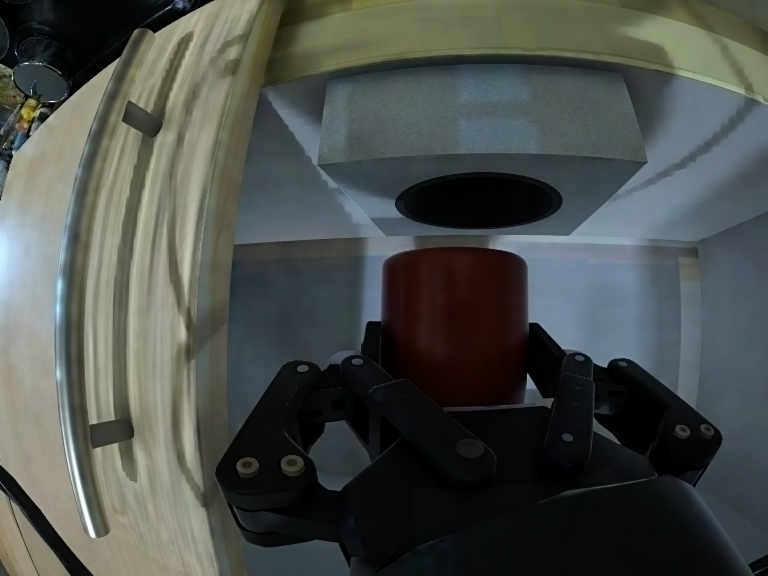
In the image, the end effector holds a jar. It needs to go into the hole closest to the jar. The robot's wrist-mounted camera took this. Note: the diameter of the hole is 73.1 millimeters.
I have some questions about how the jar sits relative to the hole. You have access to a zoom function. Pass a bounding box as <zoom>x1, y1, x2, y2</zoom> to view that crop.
<zoom>260, 150, 600, 490</zoom>
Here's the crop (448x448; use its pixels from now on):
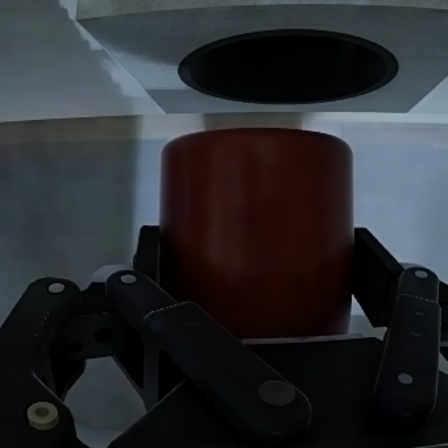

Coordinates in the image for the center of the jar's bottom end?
(256, 145)

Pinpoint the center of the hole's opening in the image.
(288, 75)

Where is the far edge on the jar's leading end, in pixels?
(259, 158)

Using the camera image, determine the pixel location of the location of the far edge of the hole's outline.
(286, 102)

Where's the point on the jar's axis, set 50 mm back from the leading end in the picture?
(254, 279)

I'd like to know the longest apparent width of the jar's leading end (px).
183 px

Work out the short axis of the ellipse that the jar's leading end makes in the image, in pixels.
34 px

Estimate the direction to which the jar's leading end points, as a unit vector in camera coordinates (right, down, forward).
[0.02, -1.00, 0.09]

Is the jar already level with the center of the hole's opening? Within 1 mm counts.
No

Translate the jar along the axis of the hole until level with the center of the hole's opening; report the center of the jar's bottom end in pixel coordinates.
(255, 81)

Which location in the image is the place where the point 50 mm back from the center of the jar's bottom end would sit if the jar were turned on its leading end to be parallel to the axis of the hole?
(254, 279)

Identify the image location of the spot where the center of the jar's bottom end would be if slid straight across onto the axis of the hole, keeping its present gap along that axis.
(290, 141)

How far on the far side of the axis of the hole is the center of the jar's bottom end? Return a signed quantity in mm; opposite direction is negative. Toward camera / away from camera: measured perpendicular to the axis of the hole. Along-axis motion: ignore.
6.9

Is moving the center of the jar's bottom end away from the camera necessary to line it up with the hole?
No

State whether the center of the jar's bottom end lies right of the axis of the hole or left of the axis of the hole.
Left

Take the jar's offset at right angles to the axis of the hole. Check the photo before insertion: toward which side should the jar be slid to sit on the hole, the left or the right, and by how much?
The right, 12.5 mm
